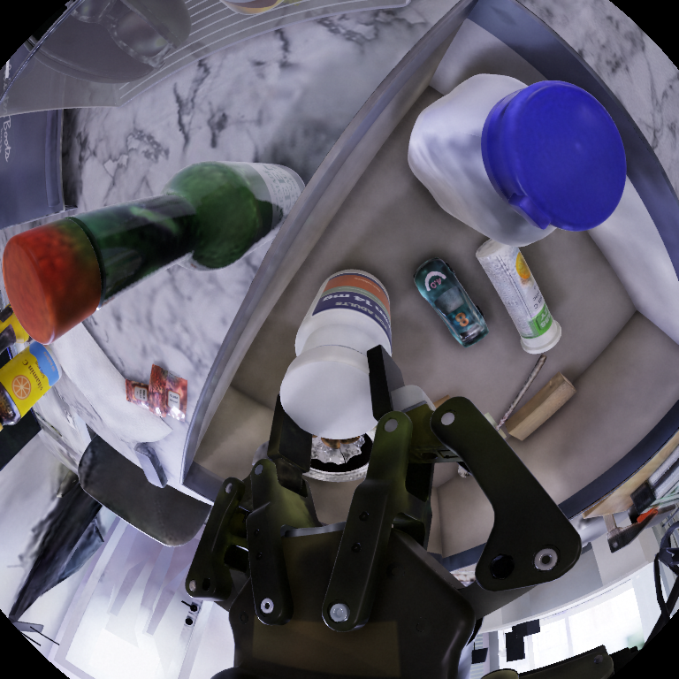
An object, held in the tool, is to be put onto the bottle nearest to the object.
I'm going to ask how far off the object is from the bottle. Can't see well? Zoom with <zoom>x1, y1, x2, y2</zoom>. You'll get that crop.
<zoom>260, 310, 410, 460</zoom>
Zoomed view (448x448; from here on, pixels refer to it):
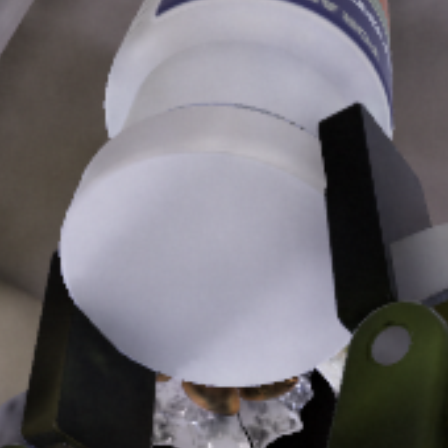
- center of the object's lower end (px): (222, 236)
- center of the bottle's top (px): (227, 216)
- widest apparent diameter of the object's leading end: 302 px
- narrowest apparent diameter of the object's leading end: 234 px
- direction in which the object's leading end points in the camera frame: [0.11, -0.49, 0.86]
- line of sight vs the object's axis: 40°
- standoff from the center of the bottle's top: 3.0 mm
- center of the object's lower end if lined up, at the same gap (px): (224, 228)
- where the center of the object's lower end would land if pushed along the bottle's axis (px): (225, 224)
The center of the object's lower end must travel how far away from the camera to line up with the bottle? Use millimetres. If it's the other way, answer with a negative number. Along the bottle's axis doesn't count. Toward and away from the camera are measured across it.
-1.7
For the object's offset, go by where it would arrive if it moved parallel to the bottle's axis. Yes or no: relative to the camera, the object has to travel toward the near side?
Yes
